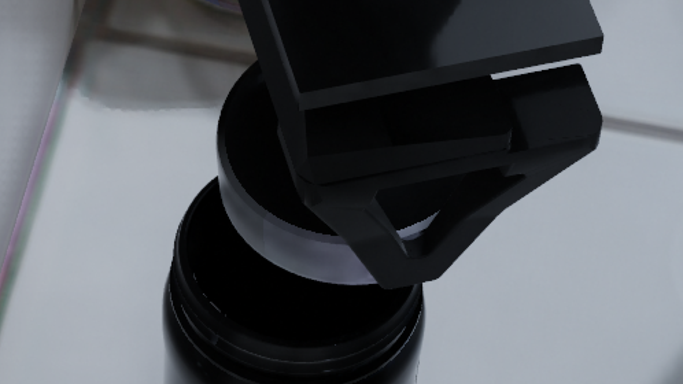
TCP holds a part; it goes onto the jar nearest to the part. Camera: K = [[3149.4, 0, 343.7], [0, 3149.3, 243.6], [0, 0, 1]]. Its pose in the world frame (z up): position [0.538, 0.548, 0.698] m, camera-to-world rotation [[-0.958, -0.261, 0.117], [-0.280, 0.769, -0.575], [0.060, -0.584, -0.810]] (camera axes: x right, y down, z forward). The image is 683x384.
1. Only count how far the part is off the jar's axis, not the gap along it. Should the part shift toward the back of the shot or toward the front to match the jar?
Toward the front
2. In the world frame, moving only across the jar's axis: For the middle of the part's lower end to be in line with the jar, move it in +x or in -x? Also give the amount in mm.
+x, 7 mm
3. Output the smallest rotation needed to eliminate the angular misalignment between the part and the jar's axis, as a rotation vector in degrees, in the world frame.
[2, -4, 0]
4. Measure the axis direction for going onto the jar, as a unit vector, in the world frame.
[0.00, 0.00, -1.00]
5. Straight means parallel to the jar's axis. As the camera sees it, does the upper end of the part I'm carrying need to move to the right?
Yes
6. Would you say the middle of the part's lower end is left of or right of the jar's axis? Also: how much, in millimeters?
right, 11 mm
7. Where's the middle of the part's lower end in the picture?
(354, 174)
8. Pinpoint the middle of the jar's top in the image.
(299, 247)
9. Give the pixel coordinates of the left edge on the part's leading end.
(219, 168)
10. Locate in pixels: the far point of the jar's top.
(309, 150)
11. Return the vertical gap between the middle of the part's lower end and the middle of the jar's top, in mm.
4 mm
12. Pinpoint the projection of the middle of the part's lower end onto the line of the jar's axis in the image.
(300, 236)
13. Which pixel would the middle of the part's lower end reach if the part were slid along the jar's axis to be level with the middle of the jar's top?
(353, 185)
